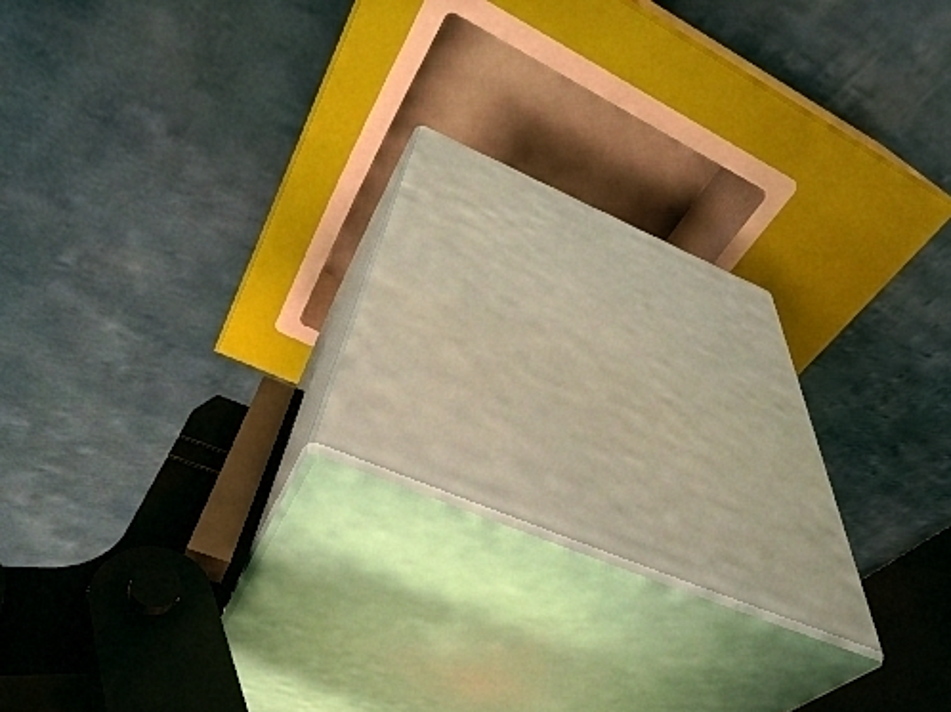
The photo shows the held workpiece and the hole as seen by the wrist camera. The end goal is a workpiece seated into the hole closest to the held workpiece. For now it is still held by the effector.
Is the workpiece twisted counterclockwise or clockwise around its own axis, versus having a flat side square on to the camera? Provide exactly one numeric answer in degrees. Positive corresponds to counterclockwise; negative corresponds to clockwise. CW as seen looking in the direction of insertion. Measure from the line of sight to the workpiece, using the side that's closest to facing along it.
-23
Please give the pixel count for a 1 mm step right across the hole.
4.7
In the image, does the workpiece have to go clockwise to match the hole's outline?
Yes.
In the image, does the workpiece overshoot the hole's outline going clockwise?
No.
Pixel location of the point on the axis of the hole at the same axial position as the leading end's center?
(522, 302)
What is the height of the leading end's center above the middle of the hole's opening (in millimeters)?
17.0 mm
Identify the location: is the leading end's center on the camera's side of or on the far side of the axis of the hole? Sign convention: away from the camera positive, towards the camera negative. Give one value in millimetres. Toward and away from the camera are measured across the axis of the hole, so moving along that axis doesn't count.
10.0
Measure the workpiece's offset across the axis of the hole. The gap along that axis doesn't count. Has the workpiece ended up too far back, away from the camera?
Yes
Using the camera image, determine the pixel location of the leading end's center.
(508, 346)
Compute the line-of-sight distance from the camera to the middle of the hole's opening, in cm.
16.3 cm
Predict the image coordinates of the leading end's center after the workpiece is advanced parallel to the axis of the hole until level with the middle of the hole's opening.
(506, 304)
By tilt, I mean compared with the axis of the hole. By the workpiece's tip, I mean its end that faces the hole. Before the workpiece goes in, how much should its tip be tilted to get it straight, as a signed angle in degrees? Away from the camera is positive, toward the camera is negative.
+7°
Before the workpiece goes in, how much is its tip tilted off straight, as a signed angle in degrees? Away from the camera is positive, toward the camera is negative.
-7°
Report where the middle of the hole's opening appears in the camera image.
(518, 262)
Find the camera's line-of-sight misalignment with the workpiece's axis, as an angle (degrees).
41°
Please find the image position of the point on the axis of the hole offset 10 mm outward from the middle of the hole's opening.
(521, 284)
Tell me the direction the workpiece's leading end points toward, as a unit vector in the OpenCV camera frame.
[0.10, -0.67, 0.73]
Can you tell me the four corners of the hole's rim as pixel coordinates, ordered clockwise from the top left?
(444, 6), (769, 193), (571, 441), (296, 323)
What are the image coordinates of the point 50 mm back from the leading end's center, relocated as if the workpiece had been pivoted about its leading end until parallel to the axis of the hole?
(520, 531)
